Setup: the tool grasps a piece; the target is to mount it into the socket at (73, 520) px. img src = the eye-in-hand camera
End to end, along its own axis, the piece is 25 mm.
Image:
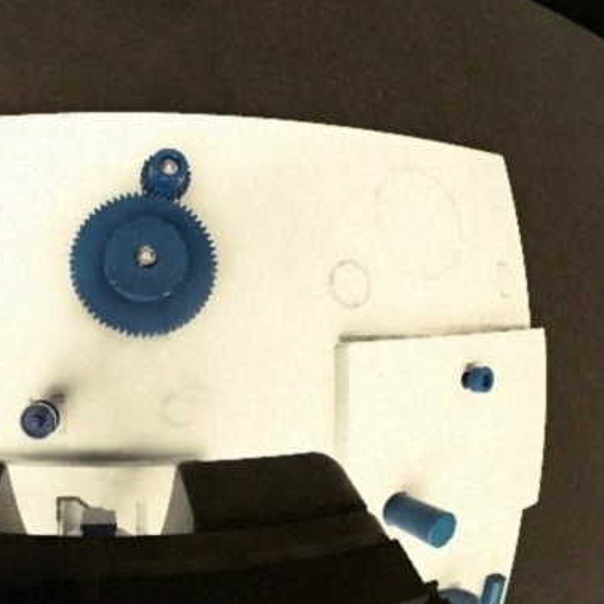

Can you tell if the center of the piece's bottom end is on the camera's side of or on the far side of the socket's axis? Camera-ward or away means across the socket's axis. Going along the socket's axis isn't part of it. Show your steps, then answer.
Leading end at [99, 527], socket at [73, 520]
Gap along the axis ≈ 17.6 mm
Pushed straight in, it lands at [100, 512]
Its miss has a component of 11.3 px towards the camera
Scale that way ≈ 2.17 px/mm
Offset = 11.3 / 2.17 = 5.2 mm
=> Camera's side
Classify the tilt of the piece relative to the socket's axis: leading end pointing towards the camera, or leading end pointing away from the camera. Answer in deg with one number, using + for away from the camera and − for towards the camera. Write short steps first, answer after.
If it were straight, the piece would be seen about 21° from end-on
It's seen about 20° from end-on
Its tail end leans 21 - 20 = 1° towards the camera, so its leading end points away from the camera
=> 1
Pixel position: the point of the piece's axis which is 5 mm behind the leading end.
[99, 532]
